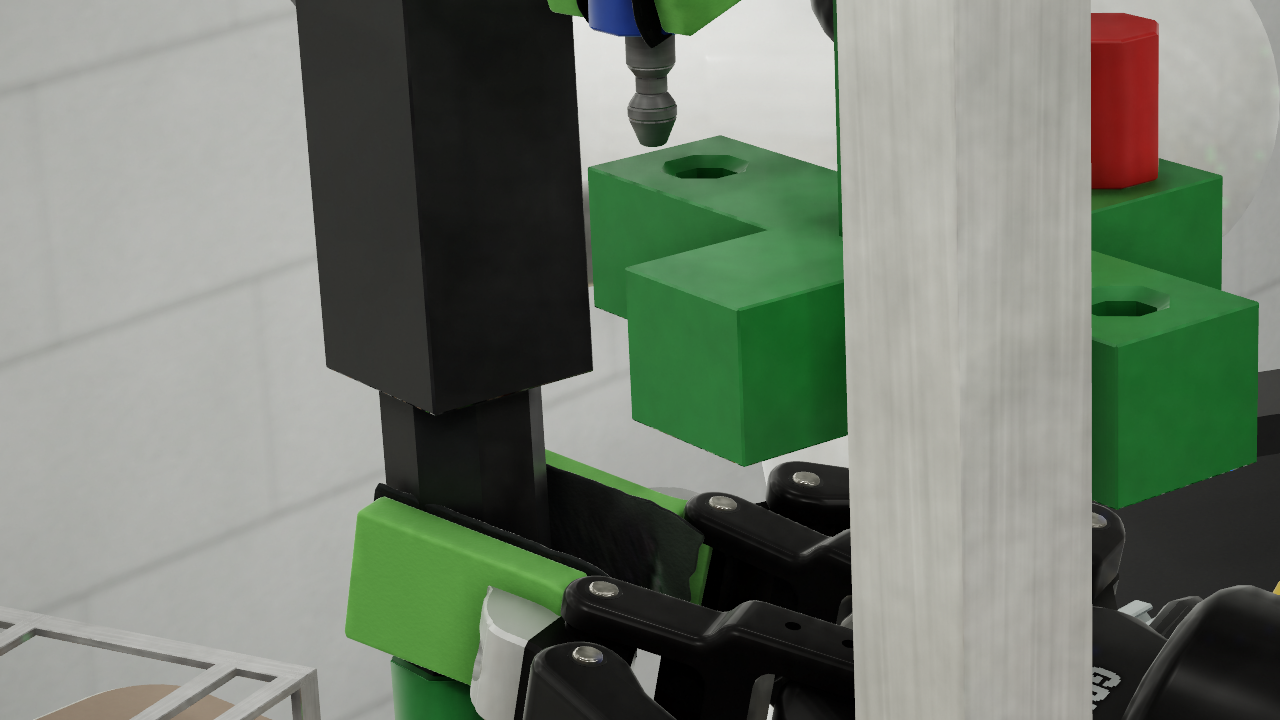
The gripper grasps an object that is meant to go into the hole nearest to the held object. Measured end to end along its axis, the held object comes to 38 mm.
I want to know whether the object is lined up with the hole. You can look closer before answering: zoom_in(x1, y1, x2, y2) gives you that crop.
zoom_in(550, 10, 810, 270)
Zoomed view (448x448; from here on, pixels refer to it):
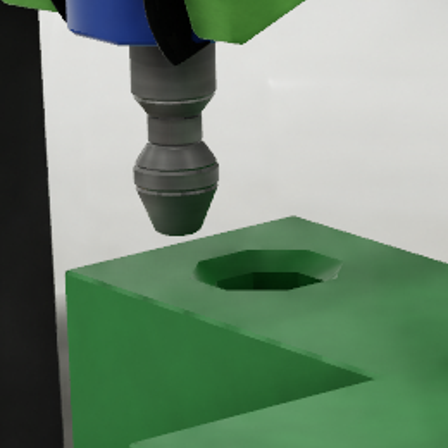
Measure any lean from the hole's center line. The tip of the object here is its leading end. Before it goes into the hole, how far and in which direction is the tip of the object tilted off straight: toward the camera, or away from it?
2° toward the camera
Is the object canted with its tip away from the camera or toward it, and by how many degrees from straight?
Tip toward the camera, 2°
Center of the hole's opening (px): (266, 270)
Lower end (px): (178, 231)
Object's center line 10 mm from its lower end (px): (174, 111)
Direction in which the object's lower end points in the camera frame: [0.03, 0.96, 0.29]
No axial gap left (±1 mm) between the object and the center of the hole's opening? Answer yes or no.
No
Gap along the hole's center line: 3.3 mm
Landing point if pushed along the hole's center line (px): (179, 271)
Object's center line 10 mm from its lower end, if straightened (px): (172, 113)
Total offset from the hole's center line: 7.1 mm
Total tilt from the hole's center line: 2 deg
